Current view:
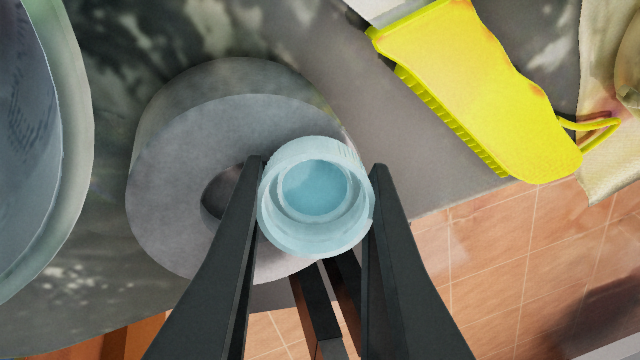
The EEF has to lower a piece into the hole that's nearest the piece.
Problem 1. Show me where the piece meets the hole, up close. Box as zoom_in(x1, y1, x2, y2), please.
zoom_in(120, 0, 460, 340)
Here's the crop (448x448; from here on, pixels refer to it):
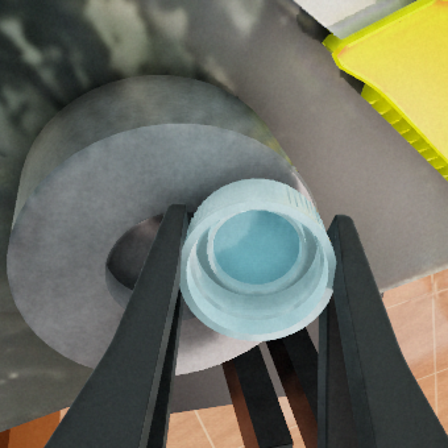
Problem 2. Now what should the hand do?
Tilt the piece's rear end 11° right and 13° farther from the camera, pivoting on its leading end. Move the piece 19.4 mm left and 5.3 mm farther from the camera. Then slide it straight in.
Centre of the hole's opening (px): (176, 270)
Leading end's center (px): (256, 240)
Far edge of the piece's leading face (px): (270, 297)
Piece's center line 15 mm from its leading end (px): (257, 272)
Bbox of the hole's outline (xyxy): [105, 211, 243, 321]
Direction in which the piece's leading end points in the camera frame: [-0.03, -0.42, 0.91]
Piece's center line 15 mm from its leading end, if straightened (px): (275, 282)
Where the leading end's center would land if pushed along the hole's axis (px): (250, 226)
